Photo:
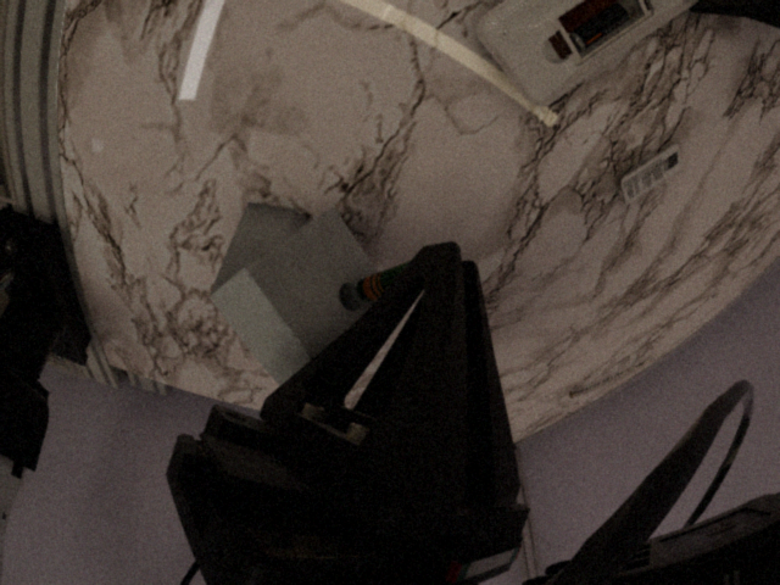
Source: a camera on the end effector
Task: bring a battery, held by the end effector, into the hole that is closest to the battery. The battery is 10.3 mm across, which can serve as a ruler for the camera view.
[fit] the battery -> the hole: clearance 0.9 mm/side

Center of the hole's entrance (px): (350, 296)
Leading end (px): (363, 291)
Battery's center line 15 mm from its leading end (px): (389, 282)
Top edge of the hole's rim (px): (345, 282)
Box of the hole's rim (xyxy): [339, 282, 361, 311]
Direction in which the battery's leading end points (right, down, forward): [-0.72, 0.23, 0.65]
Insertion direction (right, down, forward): [-0.71, 0.25, 0.66]
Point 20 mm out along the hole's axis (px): (385, 283)
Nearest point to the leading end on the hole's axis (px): (352, 295)
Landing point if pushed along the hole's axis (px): (361, 291)

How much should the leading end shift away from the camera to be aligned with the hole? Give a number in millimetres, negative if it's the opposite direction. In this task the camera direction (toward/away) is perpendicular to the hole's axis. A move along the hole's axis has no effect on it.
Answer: -6.7

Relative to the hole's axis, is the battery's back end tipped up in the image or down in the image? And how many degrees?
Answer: Down, 1 degree

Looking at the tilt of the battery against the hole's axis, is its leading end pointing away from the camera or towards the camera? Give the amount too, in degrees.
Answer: Towards, 1 degree
